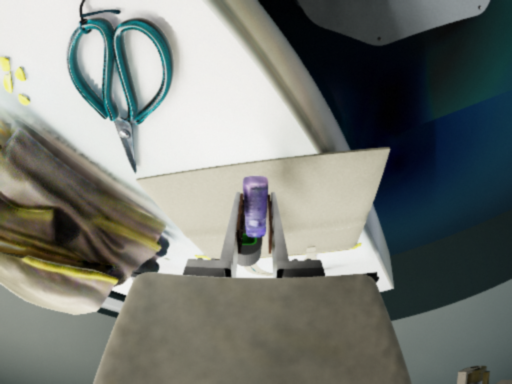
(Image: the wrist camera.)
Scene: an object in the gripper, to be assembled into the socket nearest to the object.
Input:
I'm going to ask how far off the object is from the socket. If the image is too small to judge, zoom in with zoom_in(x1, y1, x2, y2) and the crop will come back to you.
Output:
zoom_in(210, 190, 310, 290)
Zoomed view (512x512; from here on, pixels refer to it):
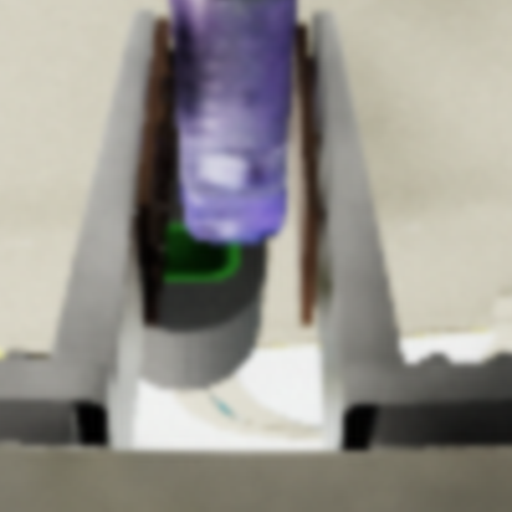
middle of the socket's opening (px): (181, 251)
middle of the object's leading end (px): (235, 223)
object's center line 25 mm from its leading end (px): (234, 157)
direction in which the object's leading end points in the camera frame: [0.01, 0.65, 0.76]
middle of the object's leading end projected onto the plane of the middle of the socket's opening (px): (232, 273)

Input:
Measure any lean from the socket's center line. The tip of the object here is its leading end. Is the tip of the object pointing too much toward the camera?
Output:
Yes

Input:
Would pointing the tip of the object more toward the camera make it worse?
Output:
Yes

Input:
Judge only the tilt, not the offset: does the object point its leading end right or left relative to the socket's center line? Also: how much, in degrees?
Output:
1.8° right

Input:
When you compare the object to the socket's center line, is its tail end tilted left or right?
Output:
left

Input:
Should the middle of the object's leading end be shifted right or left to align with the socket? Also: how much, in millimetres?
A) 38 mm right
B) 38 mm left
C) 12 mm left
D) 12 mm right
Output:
C

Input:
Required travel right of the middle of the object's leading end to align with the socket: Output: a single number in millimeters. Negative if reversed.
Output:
-12

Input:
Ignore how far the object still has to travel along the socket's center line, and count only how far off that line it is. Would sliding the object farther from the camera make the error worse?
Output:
No
